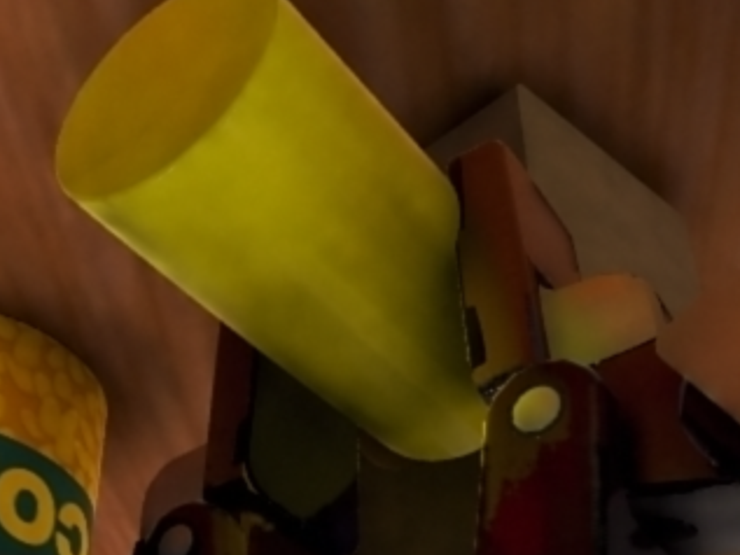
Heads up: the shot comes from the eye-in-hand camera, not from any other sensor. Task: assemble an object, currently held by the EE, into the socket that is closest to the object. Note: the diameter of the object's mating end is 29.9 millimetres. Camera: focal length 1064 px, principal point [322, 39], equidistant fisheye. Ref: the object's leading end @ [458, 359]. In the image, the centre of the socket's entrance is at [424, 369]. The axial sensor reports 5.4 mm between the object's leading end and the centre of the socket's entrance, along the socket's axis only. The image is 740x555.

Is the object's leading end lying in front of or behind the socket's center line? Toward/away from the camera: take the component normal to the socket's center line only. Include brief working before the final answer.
Leading end at [458, 359], socket at [424, 369]
Gap along the axis ≈ 5.4 mm
Pushed straight in, it lands at [484, 374]
Its miss has a component of 54.8 px toward the viewer
Scale that way ≈ 4.55 px/mm
Offset = 54.8 / 4.55 = 12.0 mm
Answer: in front
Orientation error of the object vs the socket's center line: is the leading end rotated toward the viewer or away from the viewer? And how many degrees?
9° away
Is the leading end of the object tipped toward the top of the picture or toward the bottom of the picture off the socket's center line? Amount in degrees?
8° down
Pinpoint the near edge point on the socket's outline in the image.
[486, 405]
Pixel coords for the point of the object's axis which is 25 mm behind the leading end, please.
[352, 263]
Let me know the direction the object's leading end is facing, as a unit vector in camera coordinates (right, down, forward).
[0.58, 0.64, 0.50]
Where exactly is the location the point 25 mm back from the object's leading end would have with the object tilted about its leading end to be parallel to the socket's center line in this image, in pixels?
[318, 279]
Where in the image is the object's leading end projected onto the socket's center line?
[398, 355]
